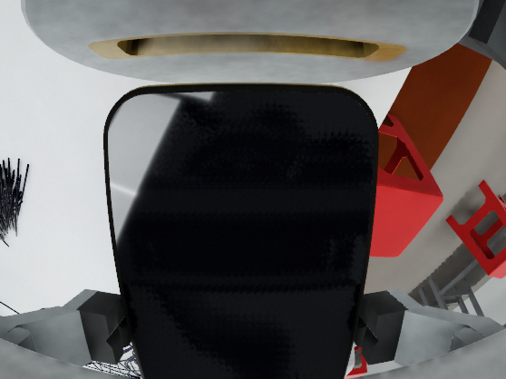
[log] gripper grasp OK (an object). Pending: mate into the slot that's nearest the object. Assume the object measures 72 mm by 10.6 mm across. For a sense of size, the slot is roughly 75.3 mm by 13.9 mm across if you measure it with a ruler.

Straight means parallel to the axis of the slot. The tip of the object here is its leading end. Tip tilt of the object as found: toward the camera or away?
As found, the tip is tilted 4° toward the camera.

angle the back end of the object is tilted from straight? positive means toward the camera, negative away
-4°

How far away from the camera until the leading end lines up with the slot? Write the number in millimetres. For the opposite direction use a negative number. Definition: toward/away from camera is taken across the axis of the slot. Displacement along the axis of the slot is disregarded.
+5.9

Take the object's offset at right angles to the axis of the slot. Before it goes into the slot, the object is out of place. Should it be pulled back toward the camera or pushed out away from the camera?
Pushed out
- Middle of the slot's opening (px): [249, 43]
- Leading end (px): [240, 83]
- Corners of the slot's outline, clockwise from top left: [112, 41], [384, 45], [365, 58], [129, 56]
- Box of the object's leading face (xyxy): [124, 84, 356, 90]
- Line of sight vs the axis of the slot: 69°
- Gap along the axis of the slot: 13.2 mm
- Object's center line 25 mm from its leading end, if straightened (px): [240, 183]
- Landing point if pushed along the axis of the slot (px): [240, 35]
